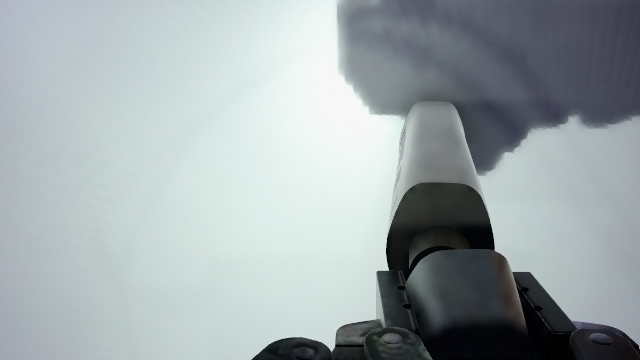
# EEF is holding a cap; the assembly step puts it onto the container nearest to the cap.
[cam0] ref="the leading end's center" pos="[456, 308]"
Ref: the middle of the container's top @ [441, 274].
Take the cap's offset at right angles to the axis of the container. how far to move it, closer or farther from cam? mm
closer, 6 mm
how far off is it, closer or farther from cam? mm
farther, 6 mm
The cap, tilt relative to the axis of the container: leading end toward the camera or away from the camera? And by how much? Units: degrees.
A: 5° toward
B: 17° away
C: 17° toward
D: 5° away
C
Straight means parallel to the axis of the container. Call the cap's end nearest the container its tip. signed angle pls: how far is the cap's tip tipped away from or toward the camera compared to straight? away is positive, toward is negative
-17°
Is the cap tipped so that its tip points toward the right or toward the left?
Its tip points toward the left.
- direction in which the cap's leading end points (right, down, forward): [0.01, -0.62, 0.78]
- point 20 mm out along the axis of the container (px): [444, 317]
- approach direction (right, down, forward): [0.15, -0.38, 0.91]
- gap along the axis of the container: 8 mm
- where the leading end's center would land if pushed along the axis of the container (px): [454, 292]
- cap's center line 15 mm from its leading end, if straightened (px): [460, 343]
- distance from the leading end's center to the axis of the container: 7 mm
